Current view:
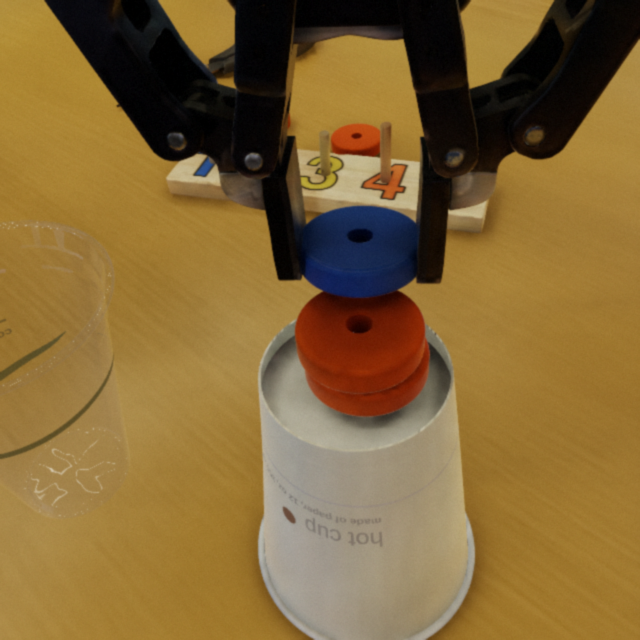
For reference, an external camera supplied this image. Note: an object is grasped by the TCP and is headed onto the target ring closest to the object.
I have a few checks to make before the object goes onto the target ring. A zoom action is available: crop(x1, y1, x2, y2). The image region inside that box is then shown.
crop(220, 170, 490, 440)
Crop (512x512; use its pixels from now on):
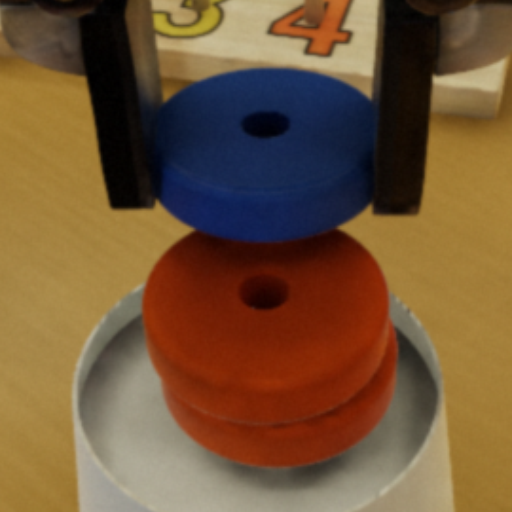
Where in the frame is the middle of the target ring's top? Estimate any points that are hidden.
(264, 290)
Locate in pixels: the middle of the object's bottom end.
(266, 176)
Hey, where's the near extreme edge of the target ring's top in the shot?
(268, 384)
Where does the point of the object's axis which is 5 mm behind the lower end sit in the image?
(266, 150)
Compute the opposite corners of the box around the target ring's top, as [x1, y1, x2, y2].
[141, 208, 386, 383]
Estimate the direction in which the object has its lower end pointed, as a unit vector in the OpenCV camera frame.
[0.06, 0.78, 0.63]
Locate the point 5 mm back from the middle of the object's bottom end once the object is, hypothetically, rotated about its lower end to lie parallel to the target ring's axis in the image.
(265, 152)
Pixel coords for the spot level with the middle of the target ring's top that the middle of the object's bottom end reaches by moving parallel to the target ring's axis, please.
(267, 196)
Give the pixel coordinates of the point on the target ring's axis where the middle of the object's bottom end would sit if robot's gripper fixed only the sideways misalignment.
(263, 270)
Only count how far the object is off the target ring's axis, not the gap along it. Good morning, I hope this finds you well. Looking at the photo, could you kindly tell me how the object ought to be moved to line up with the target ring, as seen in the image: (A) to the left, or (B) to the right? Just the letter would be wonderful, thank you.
A
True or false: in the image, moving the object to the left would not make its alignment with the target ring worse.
True
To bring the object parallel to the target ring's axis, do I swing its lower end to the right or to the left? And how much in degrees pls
1° right
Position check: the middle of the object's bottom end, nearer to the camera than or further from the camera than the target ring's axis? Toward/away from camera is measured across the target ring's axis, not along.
Further
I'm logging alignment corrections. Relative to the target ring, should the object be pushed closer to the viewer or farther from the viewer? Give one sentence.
It should be pushed closer to the viewer.
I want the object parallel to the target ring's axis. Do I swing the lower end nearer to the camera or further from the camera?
Further
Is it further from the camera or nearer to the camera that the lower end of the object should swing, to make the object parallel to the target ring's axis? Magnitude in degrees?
6° further
